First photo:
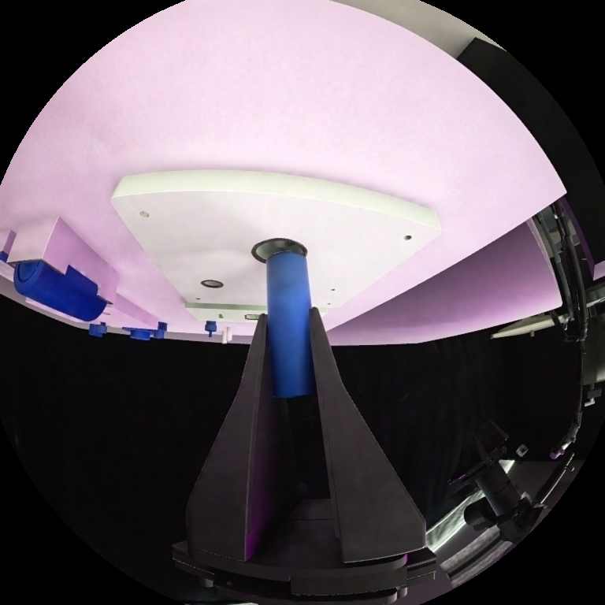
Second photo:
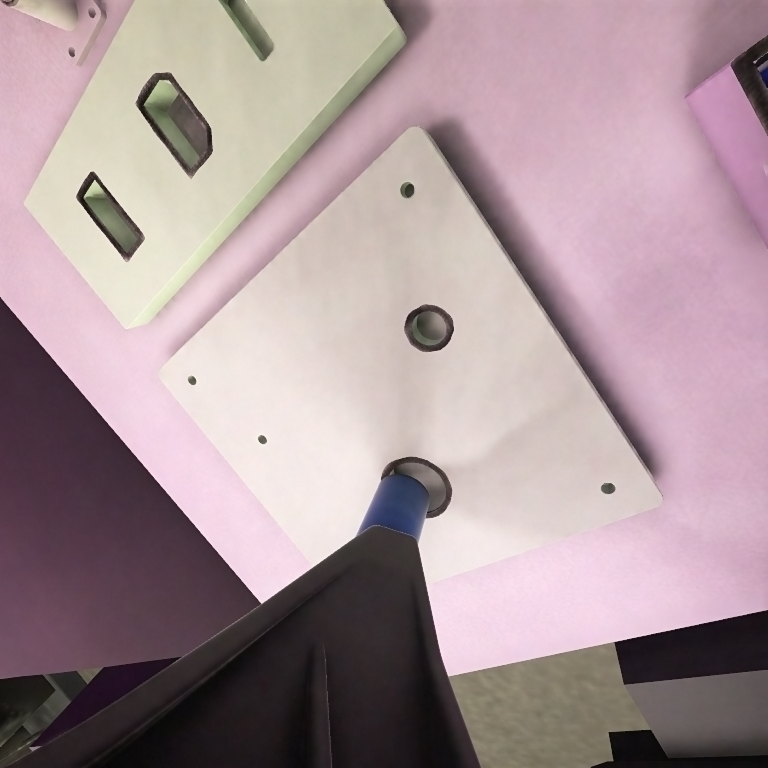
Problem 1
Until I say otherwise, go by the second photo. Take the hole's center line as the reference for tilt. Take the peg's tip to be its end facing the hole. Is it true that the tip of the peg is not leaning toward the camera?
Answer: No
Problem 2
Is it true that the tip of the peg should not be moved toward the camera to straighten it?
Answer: Yes
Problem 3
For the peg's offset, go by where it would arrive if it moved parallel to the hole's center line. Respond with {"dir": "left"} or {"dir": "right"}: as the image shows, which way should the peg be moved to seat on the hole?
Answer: {"dir": "right"}
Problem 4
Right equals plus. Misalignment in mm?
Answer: -2.8 mm
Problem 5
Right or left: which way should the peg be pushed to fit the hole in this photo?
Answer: It should be pushed to the right.
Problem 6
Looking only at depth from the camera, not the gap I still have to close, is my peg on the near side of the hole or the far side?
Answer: It's on the far side.
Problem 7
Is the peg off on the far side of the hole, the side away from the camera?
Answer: Yes
